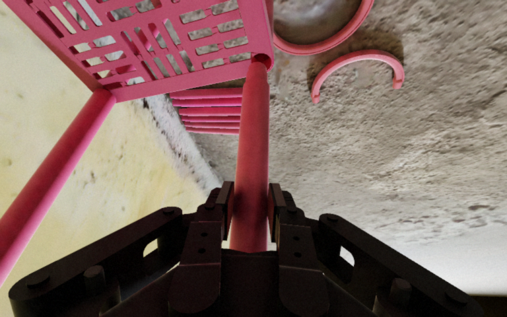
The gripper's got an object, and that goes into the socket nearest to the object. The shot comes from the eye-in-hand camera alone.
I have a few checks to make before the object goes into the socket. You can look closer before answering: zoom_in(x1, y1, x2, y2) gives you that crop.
zoom_in(220, 30, 320, 130)
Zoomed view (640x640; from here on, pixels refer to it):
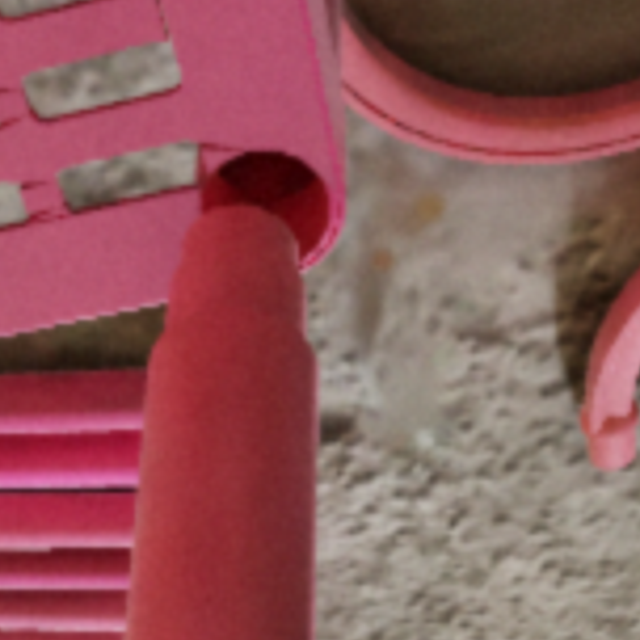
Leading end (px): (239, 253)
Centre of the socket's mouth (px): (265, 211)
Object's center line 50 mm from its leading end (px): (226, 510)
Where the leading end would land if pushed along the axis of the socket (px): (245, 182)

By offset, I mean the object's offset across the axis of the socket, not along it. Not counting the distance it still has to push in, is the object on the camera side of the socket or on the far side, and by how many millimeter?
On the camera side, 4.9 mm.

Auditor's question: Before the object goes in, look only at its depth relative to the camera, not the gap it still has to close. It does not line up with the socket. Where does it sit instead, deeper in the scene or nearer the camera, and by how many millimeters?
Nearer the camera, 4.9 mm

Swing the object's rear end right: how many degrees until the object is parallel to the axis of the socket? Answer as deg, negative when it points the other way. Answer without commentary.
-1

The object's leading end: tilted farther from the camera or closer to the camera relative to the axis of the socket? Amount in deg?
Closer, 9 degrees

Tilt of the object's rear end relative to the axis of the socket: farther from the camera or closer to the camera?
Farther
